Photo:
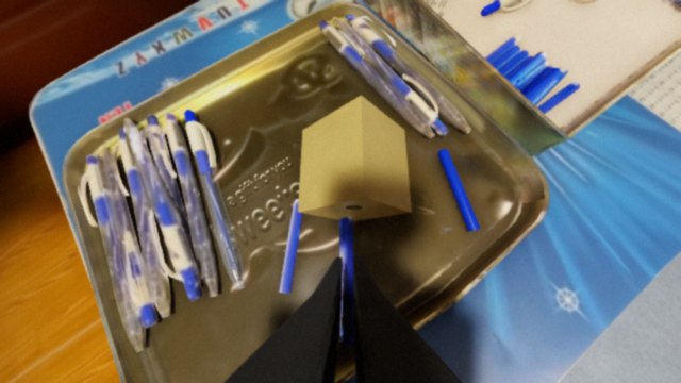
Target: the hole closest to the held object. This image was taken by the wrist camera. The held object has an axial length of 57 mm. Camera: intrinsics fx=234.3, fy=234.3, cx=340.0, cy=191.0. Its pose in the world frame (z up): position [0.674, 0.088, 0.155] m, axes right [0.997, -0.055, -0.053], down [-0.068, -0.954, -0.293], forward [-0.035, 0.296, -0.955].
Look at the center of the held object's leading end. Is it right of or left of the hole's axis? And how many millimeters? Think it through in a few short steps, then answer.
Leading end at x=346, y=217, hole at x=354, y=207
Gap along the axis ≈ 4.0 mm
Pushed straight in, it lands at x=346, y=209
Its miss has a component of 7.8 px left
Scale that way ≈ 2.04 px/mm
Offset = 7.8 / 2.04 = 3.8 mm
Answer: left, 3.8 mm
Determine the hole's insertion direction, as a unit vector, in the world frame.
[0.06, 1.00, 0.00]
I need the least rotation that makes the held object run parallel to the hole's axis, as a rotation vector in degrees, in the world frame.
[-9, 1, 0]
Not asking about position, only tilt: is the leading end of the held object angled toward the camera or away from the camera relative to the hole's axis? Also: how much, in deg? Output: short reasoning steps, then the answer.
If it were straight, the held object would be seen about 79° from end-on
It's seen about 88° from end-on
Its back end leans 88 - 79 = 9° away from the camera, so its leading end points toward the camera
Answer: toward, 9°
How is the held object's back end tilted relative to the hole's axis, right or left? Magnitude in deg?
0°
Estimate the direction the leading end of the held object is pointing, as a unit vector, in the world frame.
[0.06, 0.99, 0.16]
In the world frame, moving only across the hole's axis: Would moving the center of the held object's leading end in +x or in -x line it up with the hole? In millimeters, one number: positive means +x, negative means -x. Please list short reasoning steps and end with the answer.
Move right ≈ 3.8 mm, along [1.00, -0.06, -0.01]
Move away from the camera ≈ -3.7 mm, along [-0.01, 0.00, -1.00]
x: 3.8 × 1.0 + -3.7 × -0.01 = 3.8 mm
Answer: 3.8
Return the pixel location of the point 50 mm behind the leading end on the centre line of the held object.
x=347, y=325
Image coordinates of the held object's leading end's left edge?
x=339, y=217
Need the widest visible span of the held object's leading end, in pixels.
13 px
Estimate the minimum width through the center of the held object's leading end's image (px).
0 px
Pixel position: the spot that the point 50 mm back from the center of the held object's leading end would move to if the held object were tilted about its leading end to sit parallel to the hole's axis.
x=346, y=331
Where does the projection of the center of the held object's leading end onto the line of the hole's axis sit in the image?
x=354, y=215
